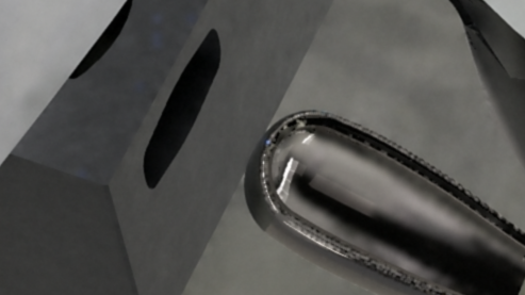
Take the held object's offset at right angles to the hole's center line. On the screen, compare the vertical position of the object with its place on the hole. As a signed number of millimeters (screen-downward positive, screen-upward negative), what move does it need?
-2.2 mm

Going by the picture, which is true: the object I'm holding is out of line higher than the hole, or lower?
lower

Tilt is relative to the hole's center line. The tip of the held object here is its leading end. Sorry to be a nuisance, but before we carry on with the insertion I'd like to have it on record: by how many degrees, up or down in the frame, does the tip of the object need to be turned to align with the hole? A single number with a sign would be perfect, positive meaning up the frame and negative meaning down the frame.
-10°

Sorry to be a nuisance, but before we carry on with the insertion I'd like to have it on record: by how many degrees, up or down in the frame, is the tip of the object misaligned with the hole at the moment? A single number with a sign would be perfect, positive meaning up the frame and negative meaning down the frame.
+10°

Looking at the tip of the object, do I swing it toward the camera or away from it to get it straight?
Away

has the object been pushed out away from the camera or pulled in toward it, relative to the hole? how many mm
pulled in toward the camera, 1.9 mm
